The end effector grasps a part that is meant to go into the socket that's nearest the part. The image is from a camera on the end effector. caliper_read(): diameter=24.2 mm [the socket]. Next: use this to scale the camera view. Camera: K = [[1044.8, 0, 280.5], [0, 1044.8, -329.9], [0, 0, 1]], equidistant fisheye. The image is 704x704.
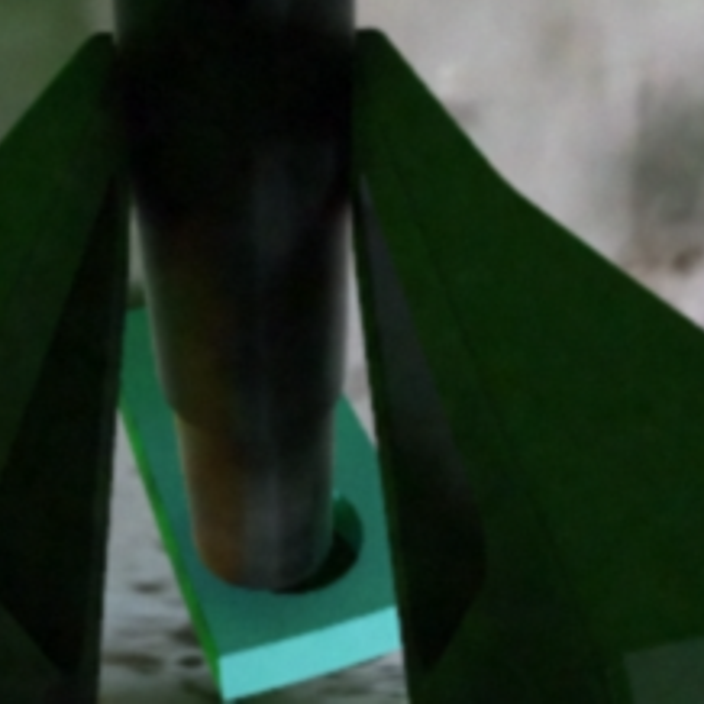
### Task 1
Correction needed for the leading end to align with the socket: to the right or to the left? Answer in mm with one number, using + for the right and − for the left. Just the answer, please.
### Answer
4.0
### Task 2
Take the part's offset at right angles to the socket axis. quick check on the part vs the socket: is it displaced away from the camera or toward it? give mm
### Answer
toward the camera, 5.8 mm
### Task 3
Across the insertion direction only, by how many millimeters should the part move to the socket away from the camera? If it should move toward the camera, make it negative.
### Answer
+5.8 mm
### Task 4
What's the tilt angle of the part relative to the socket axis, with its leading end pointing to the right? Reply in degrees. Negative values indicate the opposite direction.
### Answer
1
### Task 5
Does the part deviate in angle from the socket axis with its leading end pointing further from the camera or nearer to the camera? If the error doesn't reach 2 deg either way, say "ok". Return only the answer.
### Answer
ok
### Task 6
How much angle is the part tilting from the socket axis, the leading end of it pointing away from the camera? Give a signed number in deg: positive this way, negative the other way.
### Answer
1
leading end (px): [263, 537]
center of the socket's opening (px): [288, 534]
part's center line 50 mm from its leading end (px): [251, 352]
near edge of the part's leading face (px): [262, 593]
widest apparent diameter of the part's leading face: 137 px
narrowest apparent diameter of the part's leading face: 106 px
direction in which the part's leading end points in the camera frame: [0.02, 0.97, 0.23]
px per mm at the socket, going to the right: 6.2
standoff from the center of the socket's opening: 8.8 mm
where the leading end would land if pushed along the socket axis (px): [263, 562]
